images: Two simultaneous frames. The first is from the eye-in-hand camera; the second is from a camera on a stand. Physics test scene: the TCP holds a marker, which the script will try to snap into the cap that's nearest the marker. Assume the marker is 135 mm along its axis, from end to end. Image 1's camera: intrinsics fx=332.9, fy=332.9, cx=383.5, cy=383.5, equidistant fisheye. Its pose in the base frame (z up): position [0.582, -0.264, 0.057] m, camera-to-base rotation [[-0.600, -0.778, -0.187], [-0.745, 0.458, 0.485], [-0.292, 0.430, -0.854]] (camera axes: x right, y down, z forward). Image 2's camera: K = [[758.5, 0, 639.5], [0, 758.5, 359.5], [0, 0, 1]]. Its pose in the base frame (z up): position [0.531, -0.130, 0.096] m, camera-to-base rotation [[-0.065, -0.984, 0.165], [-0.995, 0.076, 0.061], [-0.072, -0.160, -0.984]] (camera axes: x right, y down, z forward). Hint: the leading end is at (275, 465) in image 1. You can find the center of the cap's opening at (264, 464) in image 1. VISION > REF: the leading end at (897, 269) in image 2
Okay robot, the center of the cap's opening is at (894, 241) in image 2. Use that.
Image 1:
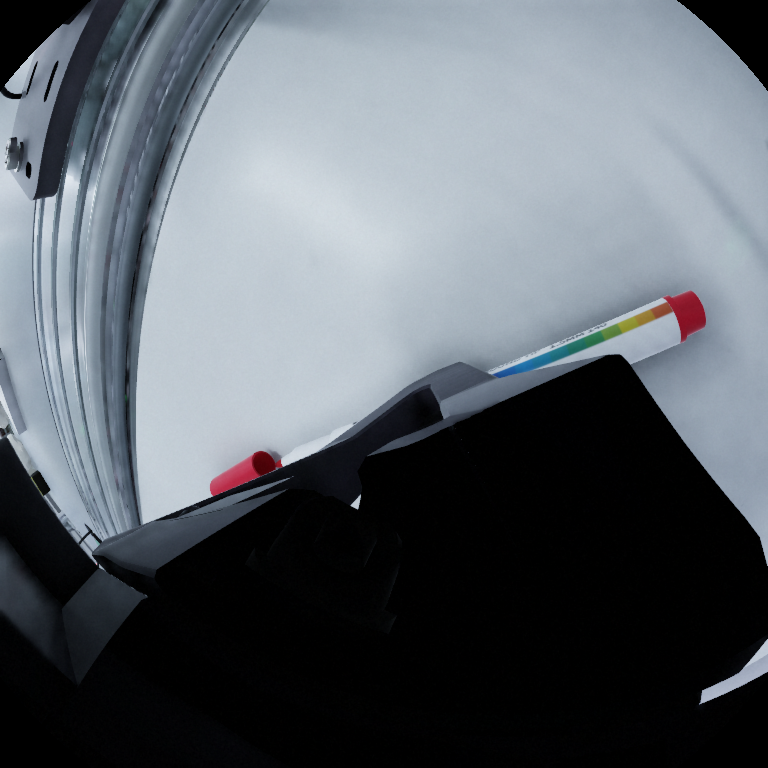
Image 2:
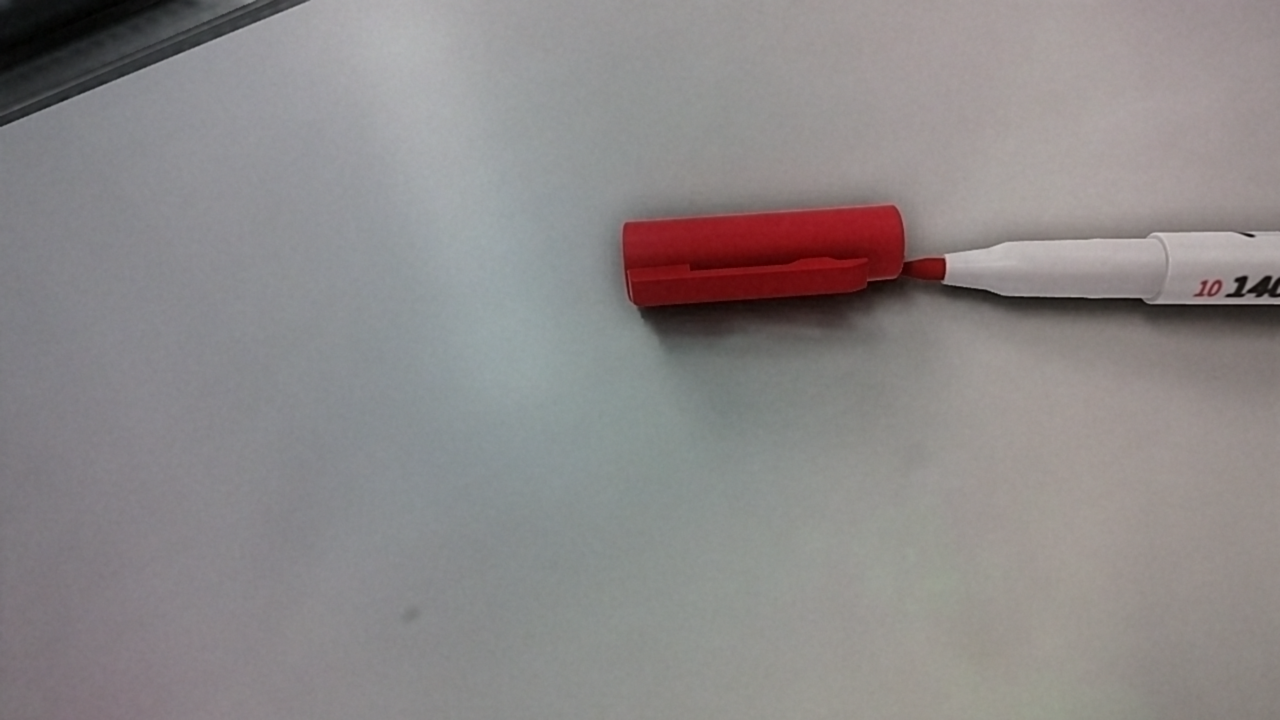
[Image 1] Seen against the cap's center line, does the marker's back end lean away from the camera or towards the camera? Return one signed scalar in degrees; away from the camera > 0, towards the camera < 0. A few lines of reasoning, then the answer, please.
If it were straight, the marker would be seen about 38° from end-on
It's seen about 36° from end-on
Its back end leans 38 - 36 = 2° towards the camera, so its leading end points away from the camera
Answer: -2

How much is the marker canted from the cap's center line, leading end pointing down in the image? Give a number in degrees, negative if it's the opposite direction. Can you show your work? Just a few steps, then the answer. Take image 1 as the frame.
Leading end at (275, 465)
50 mm back along its center line: (378, 432)
If it were straight, that would be at (373, 410)
The difference has a component of 21.6 px down in the image
At about 3.58 px/mm, that's 21.6 / 3.58 = 6.0 mm
Its back end leans asin(6.0 / 50) = 7° that way, so its leading end points up in the image
Answer: -7

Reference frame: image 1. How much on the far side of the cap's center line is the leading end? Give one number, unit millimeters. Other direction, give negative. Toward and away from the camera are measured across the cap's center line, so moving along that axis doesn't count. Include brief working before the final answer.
Image 1: leading end at (275, 465), cap at (264, 464)
Image 2: leading end at (897, 269), cap at (894, 241)
Let g be the gap along the axis, d the offset away from image 1's camera, and s the offset downward in image 1
s ≈ 2.5 mm
In image 1 it looks 3.7 mm out along the axis: 0.6 g + 0.8 d - 0.01 s = 3.7
In image 2 it looks 0.3 mm out along the axis: 0.96 g - 0.23 d + 0.14 s = 0.3
Solving: g = 0.9 mm, d = 4.0 mm
Answer: +4.0
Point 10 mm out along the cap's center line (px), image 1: (278, 455)
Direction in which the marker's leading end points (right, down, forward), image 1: [-0.78, 0.34, 0.53]
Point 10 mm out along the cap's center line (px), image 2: (963, 235)
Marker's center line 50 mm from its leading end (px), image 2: (1265, 267)
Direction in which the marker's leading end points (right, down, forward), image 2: [-0.99, -0.01, 0.15]
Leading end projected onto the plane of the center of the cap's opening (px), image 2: (891, 269)
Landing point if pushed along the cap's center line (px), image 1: (274, 466)

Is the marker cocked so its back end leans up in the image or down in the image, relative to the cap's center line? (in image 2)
Down

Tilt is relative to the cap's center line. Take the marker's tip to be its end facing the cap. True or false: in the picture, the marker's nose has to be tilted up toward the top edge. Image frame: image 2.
False
